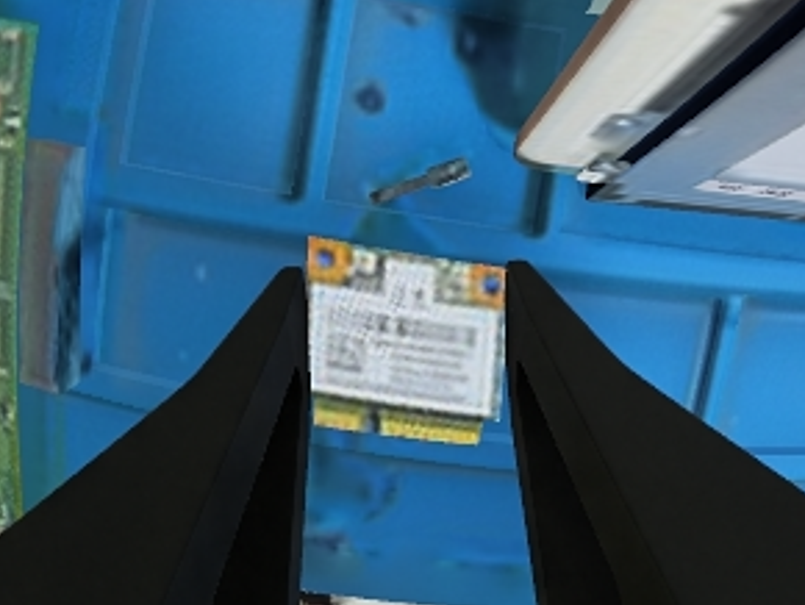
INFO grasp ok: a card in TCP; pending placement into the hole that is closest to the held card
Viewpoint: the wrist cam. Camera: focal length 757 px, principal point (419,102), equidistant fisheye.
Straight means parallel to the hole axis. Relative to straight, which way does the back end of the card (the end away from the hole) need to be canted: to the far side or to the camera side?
Far side
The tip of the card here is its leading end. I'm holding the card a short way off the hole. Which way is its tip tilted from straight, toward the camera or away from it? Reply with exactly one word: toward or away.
away
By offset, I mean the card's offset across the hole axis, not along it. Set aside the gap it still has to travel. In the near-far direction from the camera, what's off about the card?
It's too near the camera.
